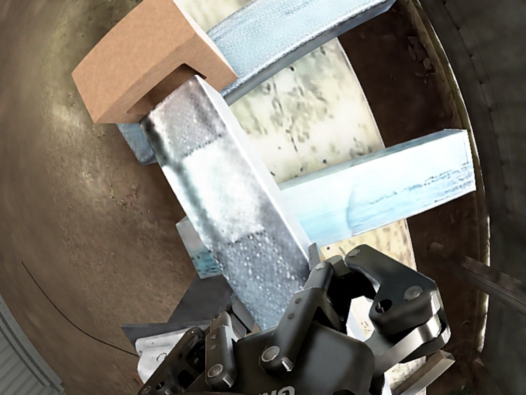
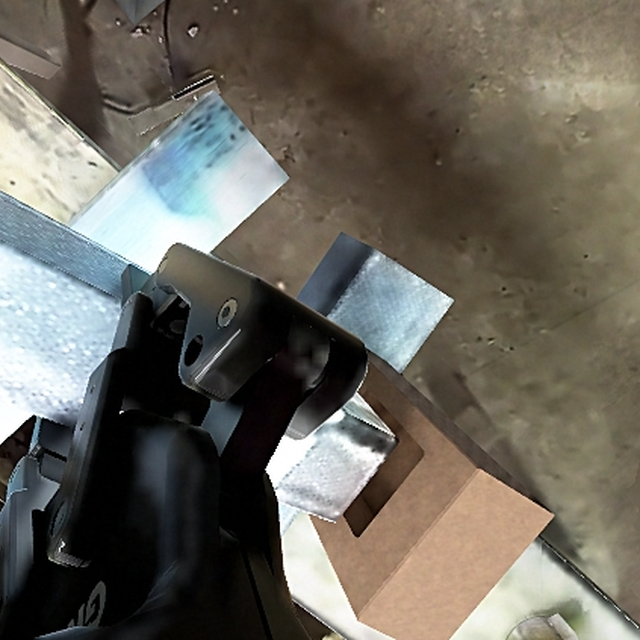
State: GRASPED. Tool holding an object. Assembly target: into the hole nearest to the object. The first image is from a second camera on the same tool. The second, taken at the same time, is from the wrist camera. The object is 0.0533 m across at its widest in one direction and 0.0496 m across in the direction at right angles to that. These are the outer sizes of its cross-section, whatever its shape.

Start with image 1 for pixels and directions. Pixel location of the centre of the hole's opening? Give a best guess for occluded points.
(168, 92)

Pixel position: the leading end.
(182, 106)

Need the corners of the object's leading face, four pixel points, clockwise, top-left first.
(137, 122), (196, 73), (221, 95), (172, 132)

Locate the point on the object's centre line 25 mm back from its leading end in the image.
(196, 132)

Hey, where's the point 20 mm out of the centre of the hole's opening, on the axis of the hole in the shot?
(181, 113)

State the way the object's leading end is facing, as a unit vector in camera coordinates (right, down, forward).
[-0.52, -0.86, 0.02]

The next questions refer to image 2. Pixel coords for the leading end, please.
(336, 441)

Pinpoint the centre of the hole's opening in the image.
(362, 456)

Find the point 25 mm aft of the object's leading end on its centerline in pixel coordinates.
(303, 427)

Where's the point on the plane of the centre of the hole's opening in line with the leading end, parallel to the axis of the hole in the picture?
(356, 453)

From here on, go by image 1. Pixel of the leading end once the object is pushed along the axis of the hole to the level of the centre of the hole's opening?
(172, 92)

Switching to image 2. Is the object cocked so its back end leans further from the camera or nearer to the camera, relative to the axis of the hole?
Nearer

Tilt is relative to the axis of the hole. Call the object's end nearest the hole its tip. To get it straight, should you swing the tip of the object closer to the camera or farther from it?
closer

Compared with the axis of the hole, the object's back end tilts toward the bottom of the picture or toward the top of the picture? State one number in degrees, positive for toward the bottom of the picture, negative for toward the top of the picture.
4

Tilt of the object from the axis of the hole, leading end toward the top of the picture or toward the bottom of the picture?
Up

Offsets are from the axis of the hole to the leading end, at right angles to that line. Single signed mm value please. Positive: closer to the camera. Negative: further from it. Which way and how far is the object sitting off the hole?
-4.5

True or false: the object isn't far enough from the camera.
False
